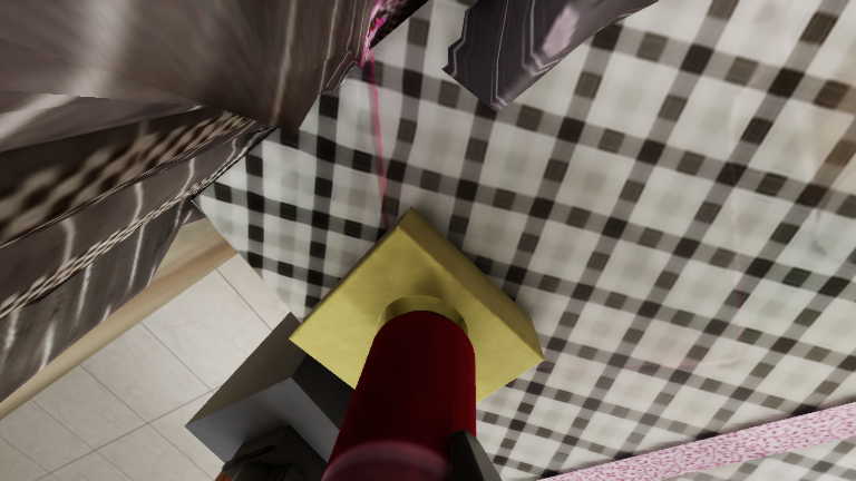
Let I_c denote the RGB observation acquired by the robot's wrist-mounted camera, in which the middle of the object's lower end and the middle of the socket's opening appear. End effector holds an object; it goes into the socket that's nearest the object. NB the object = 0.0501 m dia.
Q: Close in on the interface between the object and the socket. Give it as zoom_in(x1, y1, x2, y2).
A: zoom_in(300, 181, 600, 481)
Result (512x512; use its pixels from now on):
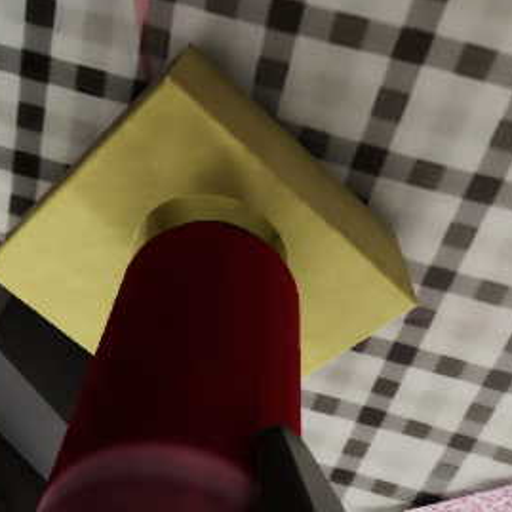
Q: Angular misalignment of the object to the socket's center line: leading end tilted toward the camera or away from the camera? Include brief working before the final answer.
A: If it were straight, the object would be seen about 42° from end-on
It's seen about 33° from end-on
Its rear end leans 42 - 33 = 9° toward the camera, so its leading end points away from the camera
=> away
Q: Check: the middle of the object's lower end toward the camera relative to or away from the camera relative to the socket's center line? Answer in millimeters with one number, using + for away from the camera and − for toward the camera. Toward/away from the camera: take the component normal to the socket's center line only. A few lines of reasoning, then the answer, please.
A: Leading end at [211, 288], socket at [208, 262]
Gap along the axis ≈ 13.8 mm
Pushed straight in, it lands at [217, 258]
Its miss has a component of 6.0 px toward the camera
Scale that way ≈ 2.54 px/mm
Offset = 6.0 / 2.54 = 2.4 mm
=> -2.4
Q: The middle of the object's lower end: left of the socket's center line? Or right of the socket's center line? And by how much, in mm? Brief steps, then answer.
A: Leading end at [211, 288], socket at [208, 262]
Gap along the axis ≈ 13.8 mm
Pushed straight in, it lands at [217, 258]
Its miss has a component of 7.9 px right
Scale that way ≈ 3.14 px/mm
Offset = 7.9 / 3.14 = 2.5 mm
=> right, 2.5 mm
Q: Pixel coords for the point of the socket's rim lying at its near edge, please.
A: [221, 195]
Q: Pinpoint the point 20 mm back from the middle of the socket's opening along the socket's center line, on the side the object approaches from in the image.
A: [199, 308]
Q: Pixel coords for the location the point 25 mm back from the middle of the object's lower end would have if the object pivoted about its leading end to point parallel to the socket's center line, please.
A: [198, 358]
